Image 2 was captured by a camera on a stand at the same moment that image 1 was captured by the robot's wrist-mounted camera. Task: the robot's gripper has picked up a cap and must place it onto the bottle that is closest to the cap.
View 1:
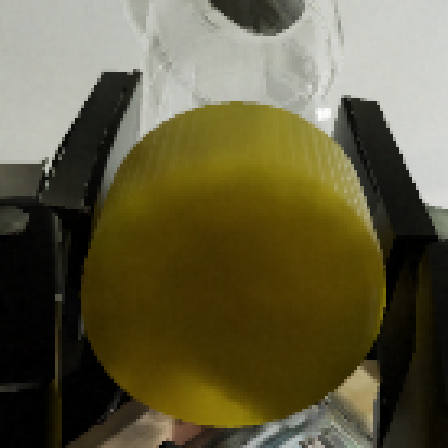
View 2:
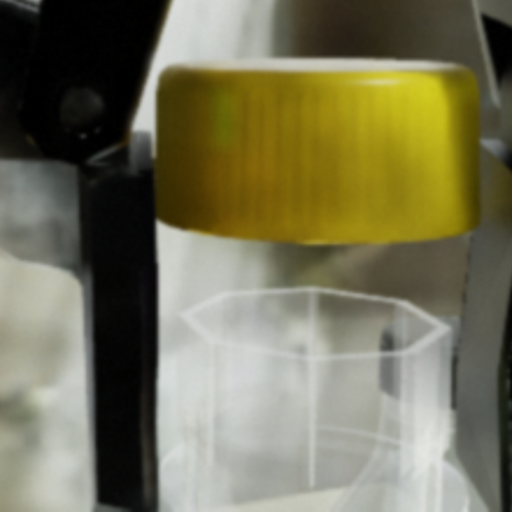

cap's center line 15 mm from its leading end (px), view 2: [314, 81]
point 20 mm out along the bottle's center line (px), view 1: [234, 273]
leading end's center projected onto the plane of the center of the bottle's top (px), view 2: [312, 318]
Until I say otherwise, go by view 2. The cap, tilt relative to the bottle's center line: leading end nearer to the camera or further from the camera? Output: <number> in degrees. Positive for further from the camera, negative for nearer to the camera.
-3.2
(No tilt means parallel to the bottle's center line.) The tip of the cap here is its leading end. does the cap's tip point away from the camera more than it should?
no
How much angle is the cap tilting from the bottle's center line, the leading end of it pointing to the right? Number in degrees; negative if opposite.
0.8
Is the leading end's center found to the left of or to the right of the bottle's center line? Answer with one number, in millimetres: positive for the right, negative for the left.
0.0
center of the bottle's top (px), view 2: [312, 320]
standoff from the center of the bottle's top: 11.1 mm
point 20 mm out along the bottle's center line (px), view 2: [315, 138]
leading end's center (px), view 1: [236, 220]
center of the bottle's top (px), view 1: [235, 178]
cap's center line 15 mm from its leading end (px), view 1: [235, 300]
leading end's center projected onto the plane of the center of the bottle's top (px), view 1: [237, 174]
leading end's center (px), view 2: [314, 218]
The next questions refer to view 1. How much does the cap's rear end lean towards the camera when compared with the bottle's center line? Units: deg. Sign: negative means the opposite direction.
3.3
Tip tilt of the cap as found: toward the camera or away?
As found, the tip is tilted 3.3° away from the camera.
